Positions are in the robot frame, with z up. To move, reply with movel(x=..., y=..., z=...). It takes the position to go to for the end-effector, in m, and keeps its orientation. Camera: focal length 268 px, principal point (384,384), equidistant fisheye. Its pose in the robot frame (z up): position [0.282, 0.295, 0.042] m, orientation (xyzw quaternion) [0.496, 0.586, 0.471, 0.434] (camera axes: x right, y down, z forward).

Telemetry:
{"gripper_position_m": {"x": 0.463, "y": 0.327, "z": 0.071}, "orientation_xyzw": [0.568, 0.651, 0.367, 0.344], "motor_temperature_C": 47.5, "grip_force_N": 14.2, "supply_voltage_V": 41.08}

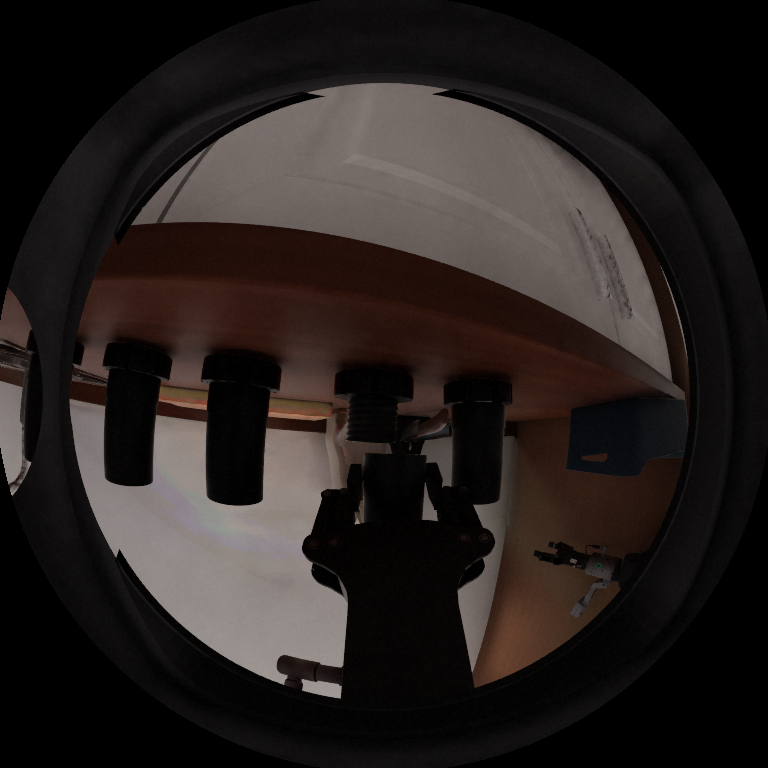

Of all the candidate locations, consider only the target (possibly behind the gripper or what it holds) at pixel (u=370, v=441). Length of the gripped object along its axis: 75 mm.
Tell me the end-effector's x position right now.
0.463
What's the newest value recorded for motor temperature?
47.5 C
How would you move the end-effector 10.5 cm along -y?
movel(x=0.463, y=0.222, z=0.071)
